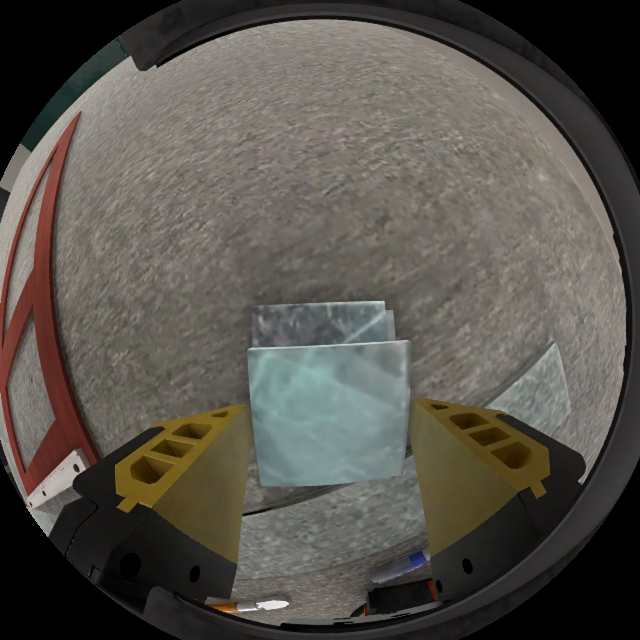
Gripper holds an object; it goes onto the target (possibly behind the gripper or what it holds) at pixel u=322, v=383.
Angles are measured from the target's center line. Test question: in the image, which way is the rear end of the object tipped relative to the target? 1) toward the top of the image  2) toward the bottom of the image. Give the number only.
2
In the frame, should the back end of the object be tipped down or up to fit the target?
up
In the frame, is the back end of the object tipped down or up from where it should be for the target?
down
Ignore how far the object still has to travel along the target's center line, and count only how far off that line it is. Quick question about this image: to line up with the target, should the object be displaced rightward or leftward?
It should be displaced leftward.
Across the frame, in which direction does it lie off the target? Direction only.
right
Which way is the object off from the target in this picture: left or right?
right
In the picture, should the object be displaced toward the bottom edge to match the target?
No
